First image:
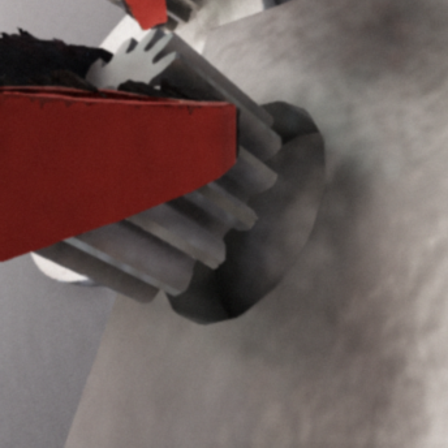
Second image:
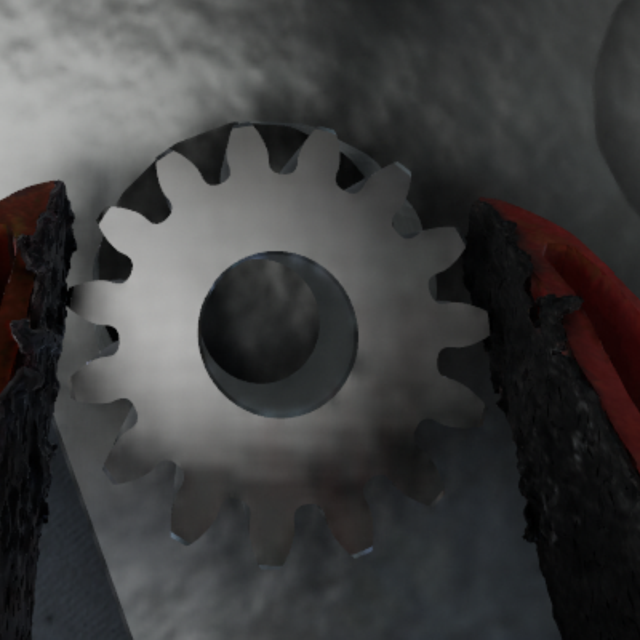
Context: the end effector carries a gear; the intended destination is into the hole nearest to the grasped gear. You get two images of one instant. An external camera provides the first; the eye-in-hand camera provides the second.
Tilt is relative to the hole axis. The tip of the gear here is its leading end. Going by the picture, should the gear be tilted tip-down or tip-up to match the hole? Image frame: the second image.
tip-up
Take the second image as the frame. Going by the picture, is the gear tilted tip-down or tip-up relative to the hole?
tip-down
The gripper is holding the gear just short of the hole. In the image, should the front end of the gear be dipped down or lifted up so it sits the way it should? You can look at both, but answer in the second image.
up
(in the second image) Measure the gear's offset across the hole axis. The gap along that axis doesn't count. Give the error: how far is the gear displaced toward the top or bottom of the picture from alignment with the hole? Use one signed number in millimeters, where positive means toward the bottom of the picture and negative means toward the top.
+2.0 mm
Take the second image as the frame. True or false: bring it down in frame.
False
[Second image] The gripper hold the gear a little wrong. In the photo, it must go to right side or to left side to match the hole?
Right side
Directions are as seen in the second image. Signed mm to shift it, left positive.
-1.8 mm
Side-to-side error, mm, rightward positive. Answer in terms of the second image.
-1.8 mm
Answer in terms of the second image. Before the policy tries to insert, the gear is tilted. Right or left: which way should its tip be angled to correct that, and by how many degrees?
Left, 3 degrees
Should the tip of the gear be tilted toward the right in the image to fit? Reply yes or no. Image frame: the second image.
no
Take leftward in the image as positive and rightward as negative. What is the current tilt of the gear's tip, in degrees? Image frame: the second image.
-3°
